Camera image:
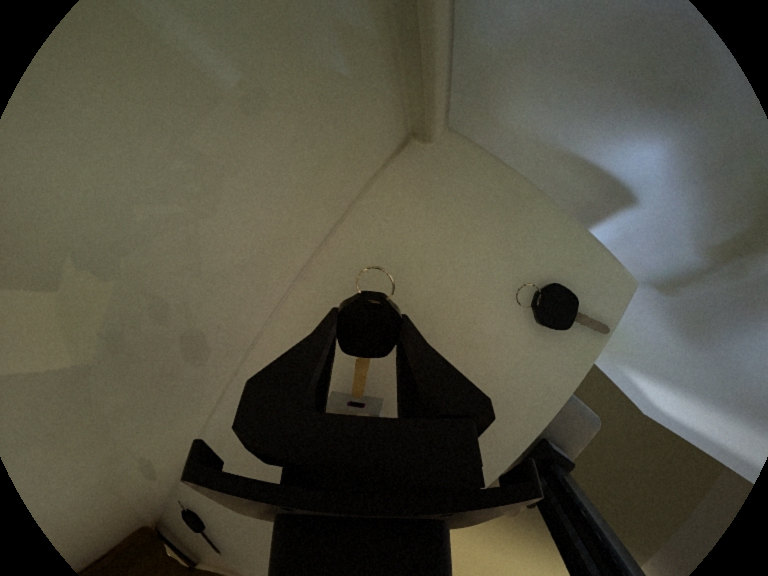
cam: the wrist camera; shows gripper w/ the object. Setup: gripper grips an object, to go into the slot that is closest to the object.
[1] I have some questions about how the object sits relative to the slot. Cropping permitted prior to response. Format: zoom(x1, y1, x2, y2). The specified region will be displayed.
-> zoom(310, 340, 410, 440)
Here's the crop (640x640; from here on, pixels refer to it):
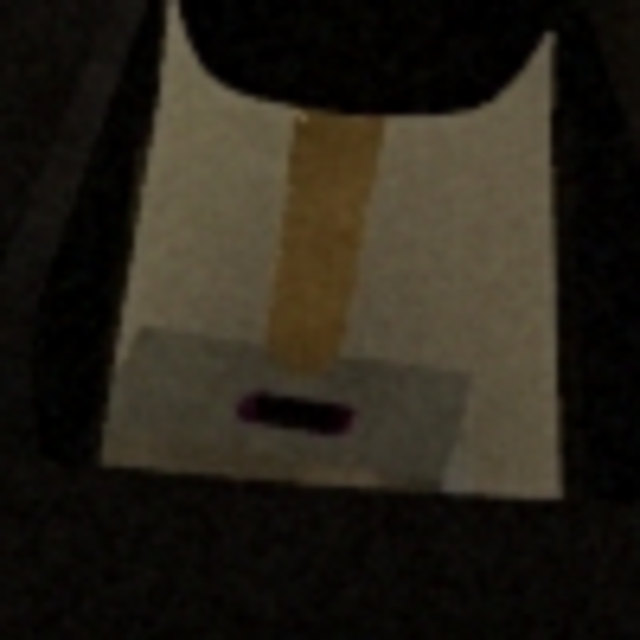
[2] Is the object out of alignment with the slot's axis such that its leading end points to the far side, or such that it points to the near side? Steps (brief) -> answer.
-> If it were straight, the object would be seen about 52° from end-on
It's seen about 40° from end-on
Its tail end leans 52 - 40 = 12° to the near side, so its leading end points to the far side
Answer: far side
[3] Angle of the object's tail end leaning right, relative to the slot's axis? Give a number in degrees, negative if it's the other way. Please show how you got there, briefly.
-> Leading end at (299, 370)
30 mm back along its center line: (333, 158)
If it were straight, that would be at (293, 117)
The difference has a component of 38.8 px right
At about 10.93 px/mm, that's 38.8 / 10.93 = 3.5 mm
Its tail end leans asin(3.5 / 30) = 7° that way, so its leading end points left
Answer: +7
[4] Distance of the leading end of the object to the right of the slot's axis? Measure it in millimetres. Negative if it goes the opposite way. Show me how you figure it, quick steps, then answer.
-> Leading end at (299, 370), slot at (295, 413)
Gap along the axis ≈ 7.8 mm
Pushed straight in, it lands at (301, 428)
Its miss has a component of 4.8 px right
Scale that way ≈ 9.69 px/mm
Offset = 4.8 / 9.69 = 0.5 mm
Answer: +0.5
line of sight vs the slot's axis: 51°
